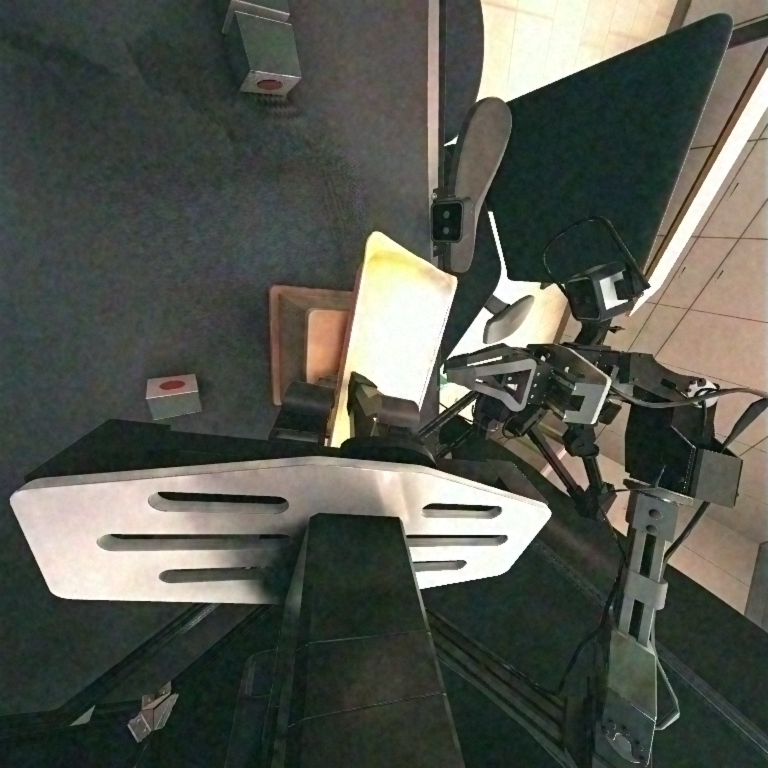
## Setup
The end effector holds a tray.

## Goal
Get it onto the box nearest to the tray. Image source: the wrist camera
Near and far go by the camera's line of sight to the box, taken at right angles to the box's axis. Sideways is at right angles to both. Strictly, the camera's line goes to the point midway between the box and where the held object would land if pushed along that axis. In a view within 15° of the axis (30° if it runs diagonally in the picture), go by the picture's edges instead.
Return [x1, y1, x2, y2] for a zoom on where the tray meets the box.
[160, 100, 570, 510]
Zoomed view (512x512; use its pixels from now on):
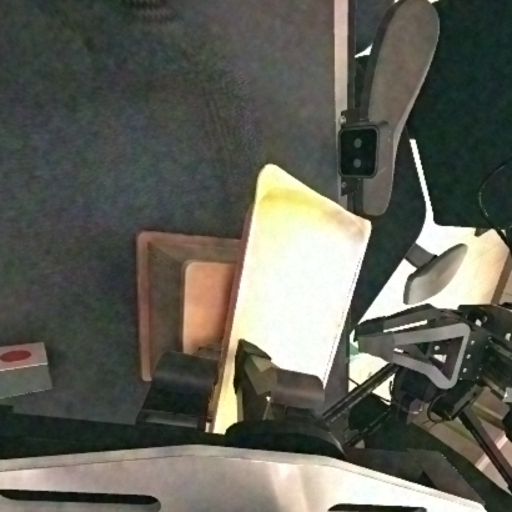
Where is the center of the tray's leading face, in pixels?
[284, 342]
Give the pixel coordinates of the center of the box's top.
[267, 353]
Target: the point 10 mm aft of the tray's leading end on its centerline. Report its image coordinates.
[294, 346]
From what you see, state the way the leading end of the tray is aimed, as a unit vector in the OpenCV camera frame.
[-0.76, -0.36, 0.54]
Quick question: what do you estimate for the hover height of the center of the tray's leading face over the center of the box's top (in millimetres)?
19.8 mm
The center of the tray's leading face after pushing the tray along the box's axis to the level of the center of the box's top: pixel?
[269, 331]
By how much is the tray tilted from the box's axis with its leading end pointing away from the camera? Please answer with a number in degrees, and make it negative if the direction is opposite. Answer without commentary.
-8
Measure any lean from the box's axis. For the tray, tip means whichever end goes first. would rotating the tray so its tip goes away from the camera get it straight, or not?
yes
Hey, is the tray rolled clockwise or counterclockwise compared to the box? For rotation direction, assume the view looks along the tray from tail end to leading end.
Clockwise
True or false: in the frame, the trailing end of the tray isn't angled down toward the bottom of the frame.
True
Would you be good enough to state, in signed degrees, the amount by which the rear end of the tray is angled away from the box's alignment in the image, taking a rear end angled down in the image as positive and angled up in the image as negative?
-10°
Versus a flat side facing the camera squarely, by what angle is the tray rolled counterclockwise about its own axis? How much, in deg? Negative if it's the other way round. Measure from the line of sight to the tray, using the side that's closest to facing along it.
18
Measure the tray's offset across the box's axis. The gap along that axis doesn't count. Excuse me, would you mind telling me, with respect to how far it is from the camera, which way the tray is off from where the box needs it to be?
Too near the camera
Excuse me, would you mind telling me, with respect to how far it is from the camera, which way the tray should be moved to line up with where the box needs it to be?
Farther from the camera
